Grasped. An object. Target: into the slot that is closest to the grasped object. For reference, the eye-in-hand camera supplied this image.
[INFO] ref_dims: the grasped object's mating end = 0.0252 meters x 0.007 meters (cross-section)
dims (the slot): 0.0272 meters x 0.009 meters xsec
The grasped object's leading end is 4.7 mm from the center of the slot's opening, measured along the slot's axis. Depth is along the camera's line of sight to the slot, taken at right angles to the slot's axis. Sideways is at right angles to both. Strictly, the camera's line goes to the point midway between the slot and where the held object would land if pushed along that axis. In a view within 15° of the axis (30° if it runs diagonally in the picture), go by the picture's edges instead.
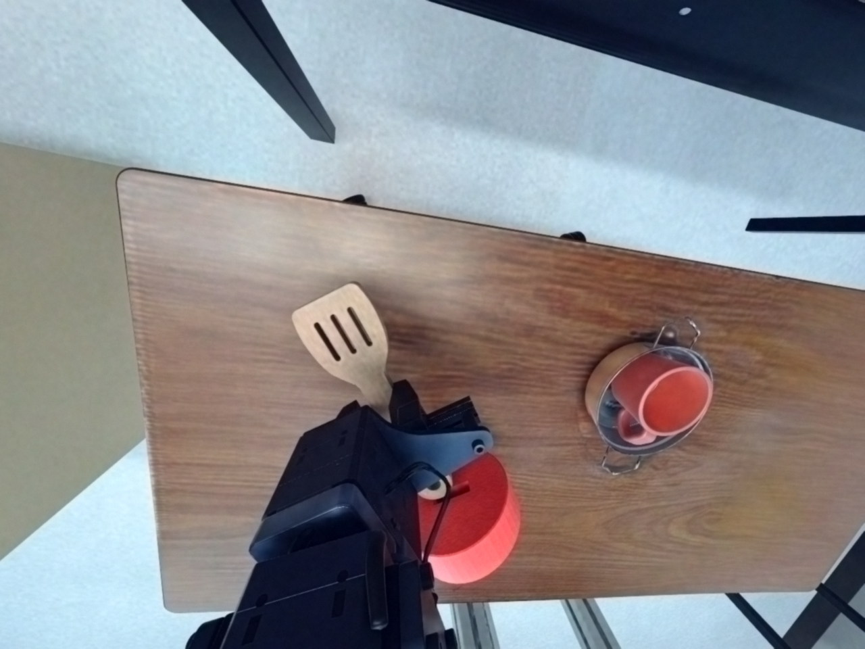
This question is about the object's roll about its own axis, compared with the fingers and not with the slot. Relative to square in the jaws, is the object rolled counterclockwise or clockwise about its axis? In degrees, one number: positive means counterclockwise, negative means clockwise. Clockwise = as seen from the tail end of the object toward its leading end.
-3
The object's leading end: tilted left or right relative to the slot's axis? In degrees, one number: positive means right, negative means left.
+1
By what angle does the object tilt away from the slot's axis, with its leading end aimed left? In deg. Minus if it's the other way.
-1
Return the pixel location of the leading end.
(441, 493)
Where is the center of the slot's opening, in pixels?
(450, 492)
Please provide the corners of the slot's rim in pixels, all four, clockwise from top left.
(432, 494), (467, 480), (470, 491), (433, 505)
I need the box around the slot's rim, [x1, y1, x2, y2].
[432, 480, 470, 505]
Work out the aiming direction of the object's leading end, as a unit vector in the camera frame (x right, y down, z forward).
[0.41, 0.85, 0.32]
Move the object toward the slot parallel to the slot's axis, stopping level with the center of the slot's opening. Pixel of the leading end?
(443, 498)
